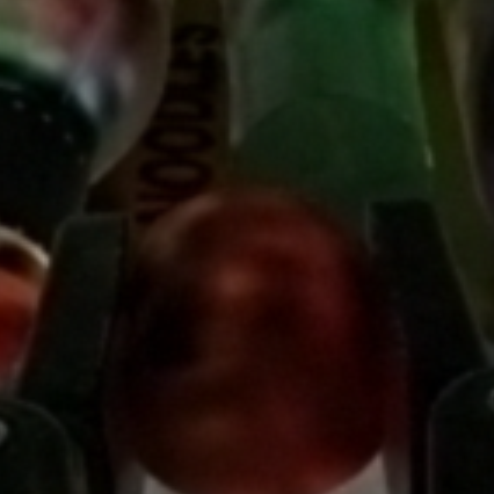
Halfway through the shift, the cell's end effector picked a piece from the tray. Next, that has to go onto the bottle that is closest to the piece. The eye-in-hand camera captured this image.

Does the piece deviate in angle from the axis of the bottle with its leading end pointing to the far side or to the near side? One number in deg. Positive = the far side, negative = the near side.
5
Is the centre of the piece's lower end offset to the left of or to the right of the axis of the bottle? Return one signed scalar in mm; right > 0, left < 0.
-9
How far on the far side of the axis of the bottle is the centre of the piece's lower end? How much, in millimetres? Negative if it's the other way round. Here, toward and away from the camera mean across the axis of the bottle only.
1
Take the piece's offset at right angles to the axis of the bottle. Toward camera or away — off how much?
1 mm away from the camera.
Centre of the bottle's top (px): [332, 180]
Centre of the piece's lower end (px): [250, 294]
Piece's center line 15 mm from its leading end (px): [253, 392]
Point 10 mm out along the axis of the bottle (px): [337, 240]
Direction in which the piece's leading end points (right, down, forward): [-0.05, -0.60, 0.80]
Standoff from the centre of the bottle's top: 16 mm
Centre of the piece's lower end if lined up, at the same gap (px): [340, 280]
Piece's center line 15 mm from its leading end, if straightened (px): [251, 403]
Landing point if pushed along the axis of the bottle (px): [249, 194]
